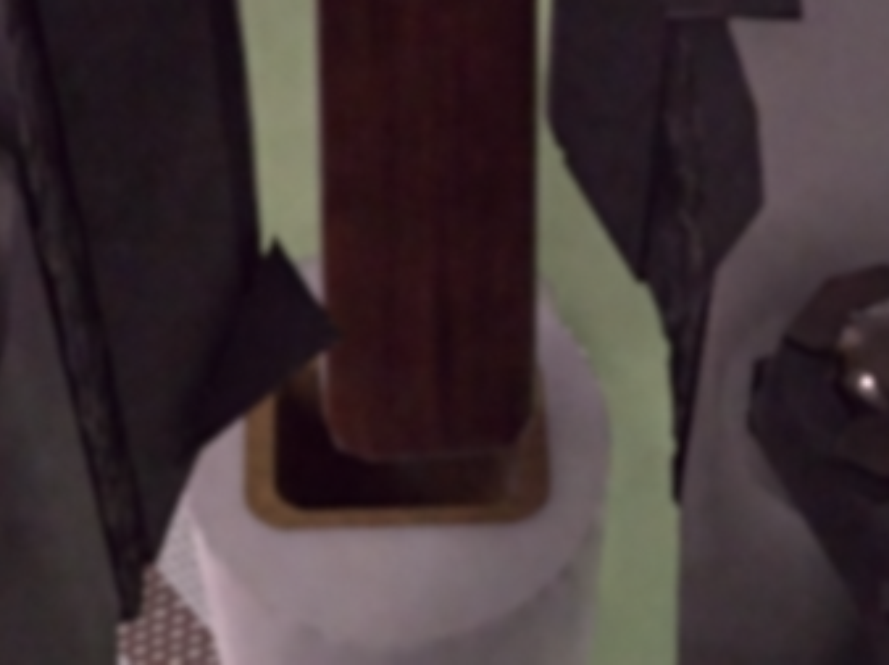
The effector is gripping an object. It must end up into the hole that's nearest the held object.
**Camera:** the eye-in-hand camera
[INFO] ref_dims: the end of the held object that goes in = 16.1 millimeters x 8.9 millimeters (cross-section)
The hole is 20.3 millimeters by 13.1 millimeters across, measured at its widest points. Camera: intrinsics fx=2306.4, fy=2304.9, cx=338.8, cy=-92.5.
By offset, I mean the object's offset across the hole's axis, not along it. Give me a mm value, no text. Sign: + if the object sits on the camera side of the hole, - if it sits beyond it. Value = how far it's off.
5.1
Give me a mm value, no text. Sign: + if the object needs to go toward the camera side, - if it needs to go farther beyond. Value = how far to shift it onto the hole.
-5.1
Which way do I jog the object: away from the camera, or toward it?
away
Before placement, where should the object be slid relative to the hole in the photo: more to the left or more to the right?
It should be slid more to the left.
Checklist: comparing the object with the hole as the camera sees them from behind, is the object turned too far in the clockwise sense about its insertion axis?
No
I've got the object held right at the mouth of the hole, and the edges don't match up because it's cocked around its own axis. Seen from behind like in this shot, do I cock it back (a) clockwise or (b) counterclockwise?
a
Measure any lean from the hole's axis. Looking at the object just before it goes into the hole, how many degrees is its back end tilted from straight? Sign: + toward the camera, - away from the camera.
-8°
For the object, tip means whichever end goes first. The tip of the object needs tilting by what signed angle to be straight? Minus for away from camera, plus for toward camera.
-8°
